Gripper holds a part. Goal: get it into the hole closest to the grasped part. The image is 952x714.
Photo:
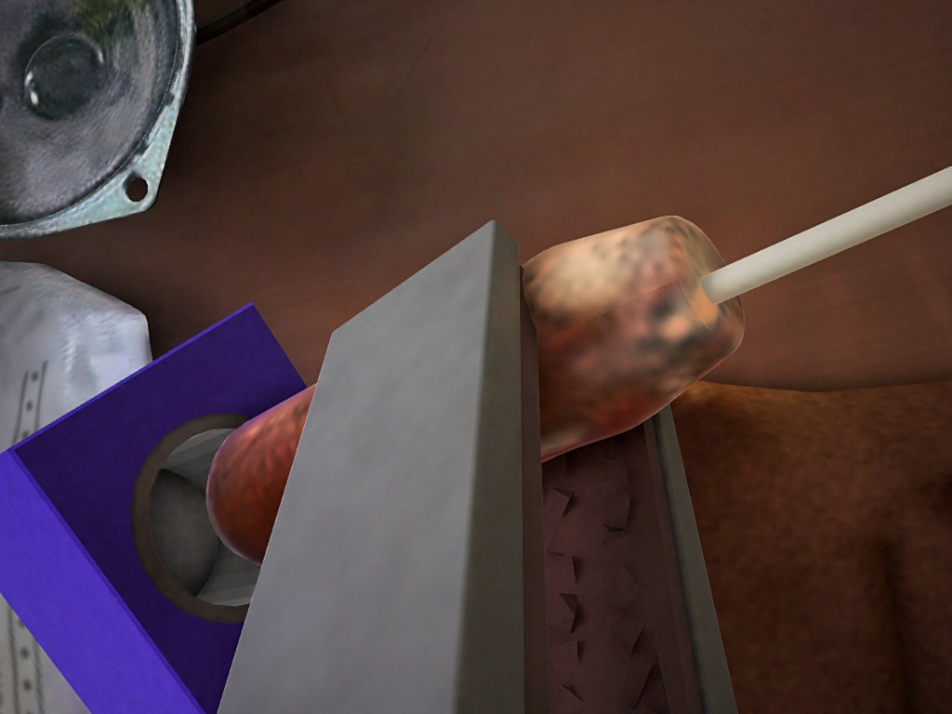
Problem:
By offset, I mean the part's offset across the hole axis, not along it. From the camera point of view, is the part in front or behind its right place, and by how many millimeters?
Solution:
Behind, 0.9 mm

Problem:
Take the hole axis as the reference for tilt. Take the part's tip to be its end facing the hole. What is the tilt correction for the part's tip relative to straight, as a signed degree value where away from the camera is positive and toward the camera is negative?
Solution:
+11°

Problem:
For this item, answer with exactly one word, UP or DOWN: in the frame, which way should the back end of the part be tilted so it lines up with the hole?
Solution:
DOWN

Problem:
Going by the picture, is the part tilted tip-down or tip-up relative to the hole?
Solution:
tip-down
